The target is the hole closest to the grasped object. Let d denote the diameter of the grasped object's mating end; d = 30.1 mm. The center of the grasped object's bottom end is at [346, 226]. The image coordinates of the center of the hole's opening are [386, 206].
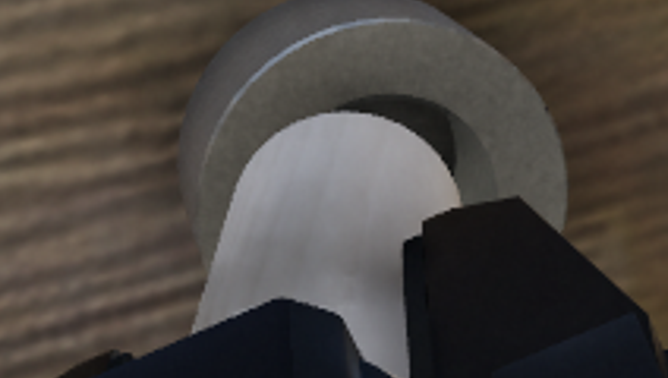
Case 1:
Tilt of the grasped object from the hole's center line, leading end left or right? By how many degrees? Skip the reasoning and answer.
Right, 11°

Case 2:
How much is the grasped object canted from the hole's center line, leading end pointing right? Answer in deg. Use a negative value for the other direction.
11

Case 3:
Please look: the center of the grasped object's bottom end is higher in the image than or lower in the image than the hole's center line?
Higher

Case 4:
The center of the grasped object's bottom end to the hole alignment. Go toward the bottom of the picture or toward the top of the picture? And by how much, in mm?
Down, 2 mm
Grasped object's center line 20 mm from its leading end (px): [343, 272]
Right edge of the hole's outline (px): [498, 201]
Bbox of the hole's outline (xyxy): [272, 94, 498, 316]
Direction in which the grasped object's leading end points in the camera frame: [0.01, -0.23, 0.97]
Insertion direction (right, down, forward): [-0.18, -0.23, 0.96]
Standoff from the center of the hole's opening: 17 mm
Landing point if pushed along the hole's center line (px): [324, 192]
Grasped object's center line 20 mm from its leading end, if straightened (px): [375, 272]
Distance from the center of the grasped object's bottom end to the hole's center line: 9 mm
